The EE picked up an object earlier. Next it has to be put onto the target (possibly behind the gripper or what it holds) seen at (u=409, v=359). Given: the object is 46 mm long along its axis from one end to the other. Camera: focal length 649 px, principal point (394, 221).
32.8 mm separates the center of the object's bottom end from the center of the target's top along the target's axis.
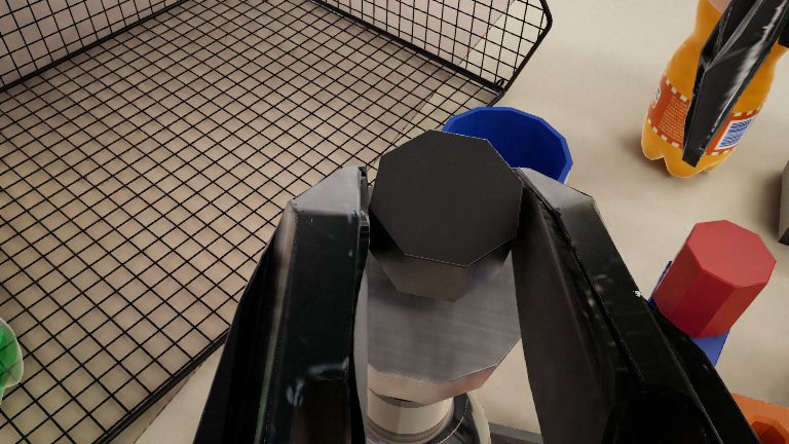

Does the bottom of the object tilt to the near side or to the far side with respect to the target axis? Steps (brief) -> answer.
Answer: If it were straight, the object would be seen about 34° from end-on
It's seen about 19° from end-on
Its upper end leans 34 - 19 = 15° to the near side, so its bottom points to the far side
=> far side
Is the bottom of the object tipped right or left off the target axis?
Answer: left
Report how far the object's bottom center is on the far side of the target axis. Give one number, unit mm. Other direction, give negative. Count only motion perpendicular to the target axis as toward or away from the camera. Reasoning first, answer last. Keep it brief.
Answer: Bottom at (421, 303), target at (409, 359)
Gap along the axis ≈ 32.8 mm
Pushed straight on, it lands at (410, 380)
Its miss has a component of 20.4 px to the near side
Scale that way ≈ 3.78 px/mm
Offset = 20.4 / 3.78 = 5.4 mm
=> -5.4
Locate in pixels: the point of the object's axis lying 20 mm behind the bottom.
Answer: (430, 266)
